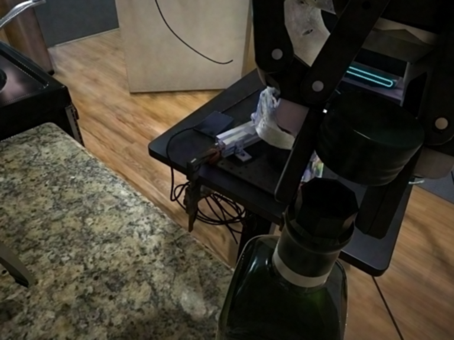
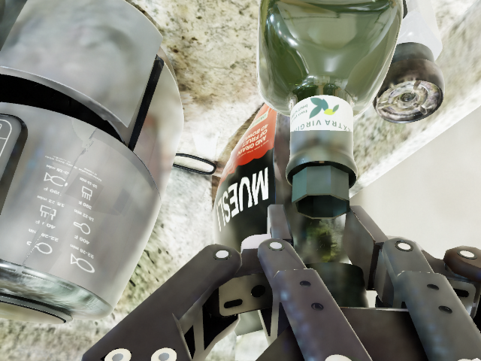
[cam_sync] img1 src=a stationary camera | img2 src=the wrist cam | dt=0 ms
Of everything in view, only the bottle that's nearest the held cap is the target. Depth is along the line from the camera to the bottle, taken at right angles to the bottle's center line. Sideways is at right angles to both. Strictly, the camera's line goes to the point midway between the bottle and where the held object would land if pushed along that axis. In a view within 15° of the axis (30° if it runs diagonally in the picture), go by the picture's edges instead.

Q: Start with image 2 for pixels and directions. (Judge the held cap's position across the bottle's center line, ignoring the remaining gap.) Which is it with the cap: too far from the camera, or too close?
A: Too far from the camera, 4 mm.
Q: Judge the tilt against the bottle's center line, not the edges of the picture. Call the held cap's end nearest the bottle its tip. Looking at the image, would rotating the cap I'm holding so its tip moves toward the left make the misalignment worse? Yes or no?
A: Yes
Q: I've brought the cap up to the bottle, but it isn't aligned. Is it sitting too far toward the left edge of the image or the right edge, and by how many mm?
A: The right edge, 1 mm
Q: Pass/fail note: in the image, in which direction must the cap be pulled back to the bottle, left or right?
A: Left
